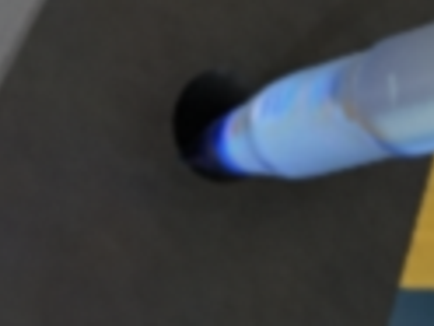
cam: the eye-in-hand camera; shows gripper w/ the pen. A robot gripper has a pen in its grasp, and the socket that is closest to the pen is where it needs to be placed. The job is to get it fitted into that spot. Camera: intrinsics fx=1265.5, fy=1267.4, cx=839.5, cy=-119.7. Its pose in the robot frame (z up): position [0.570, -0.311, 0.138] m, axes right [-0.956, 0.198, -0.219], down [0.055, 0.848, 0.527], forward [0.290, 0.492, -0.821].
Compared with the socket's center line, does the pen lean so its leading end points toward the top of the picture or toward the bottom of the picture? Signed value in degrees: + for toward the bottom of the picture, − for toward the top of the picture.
0
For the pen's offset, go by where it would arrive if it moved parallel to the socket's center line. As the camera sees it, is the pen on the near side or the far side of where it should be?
the near side
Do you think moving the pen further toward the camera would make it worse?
Yes
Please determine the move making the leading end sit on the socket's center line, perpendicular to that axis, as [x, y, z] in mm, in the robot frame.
[-0.3, 1.2, -6.0]
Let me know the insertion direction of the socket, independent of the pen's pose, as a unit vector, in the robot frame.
[0.97, 0.25, 0.00]
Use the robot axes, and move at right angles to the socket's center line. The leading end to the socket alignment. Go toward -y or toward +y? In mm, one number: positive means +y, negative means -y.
1.2
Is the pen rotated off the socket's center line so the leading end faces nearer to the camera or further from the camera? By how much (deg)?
further, 1 degree
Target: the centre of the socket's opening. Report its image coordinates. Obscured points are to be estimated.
(225, 125)
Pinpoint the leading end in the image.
(181, 158)
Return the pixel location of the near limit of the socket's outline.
(174, 139)
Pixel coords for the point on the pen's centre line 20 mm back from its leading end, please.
(333, 116)
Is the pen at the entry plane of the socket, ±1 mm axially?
yes
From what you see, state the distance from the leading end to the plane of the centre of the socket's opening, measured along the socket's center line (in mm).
0.6 mm
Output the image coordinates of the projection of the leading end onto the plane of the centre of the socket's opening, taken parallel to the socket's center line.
(176, 160)
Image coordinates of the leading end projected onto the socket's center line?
(230, 123)
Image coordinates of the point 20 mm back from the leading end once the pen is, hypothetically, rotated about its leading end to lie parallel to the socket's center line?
(336, 116)
